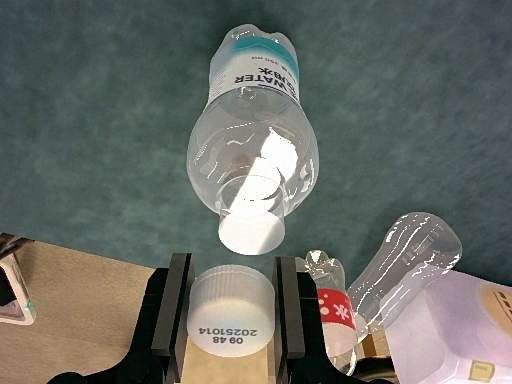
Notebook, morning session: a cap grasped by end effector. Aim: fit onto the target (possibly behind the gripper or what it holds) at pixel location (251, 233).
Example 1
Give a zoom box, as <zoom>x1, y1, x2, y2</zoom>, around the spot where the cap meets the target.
<zoom>170, 150, 400, 380</zoom>
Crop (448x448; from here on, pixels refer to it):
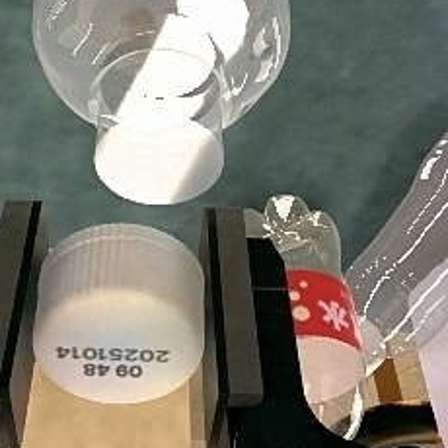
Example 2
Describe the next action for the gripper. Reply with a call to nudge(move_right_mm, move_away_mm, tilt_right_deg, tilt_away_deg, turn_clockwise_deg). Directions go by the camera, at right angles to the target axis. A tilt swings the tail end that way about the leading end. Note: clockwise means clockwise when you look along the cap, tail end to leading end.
nudge(6.0, -13.2, 0, 9, 0)
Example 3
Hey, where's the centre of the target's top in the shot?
(159, 161)
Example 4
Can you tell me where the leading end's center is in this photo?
(122, 285)
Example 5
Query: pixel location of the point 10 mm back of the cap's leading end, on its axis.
(119, 328)
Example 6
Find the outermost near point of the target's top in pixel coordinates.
(161, 113)
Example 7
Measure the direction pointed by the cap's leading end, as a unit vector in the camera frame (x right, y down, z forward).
[-0.01, -0.51, 0.86]
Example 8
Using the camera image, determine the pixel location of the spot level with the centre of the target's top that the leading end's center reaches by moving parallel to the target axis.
(126, 206)
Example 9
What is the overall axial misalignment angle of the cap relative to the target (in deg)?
9
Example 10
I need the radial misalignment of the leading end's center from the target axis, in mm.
14.5
